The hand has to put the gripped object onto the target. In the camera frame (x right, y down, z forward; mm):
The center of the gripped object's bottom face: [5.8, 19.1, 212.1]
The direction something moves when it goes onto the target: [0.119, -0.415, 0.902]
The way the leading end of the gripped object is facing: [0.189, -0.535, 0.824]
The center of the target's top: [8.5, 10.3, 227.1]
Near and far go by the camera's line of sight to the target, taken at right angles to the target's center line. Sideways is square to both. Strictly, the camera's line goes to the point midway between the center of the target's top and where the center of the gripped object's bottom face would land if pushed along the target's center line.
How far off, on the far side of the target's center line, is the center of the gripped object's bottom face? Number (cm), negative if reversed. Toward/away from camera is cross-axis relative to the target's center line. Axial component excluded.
+0.2
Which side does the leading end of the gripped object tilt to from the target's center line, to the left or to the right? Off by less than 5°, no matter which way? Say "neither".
neither
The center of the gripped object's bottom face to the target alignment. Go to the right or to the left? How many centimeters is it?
0.0 cm
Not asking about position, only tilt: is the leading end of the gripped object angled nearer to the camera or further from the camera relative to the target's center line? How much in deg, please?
nearer, 9°
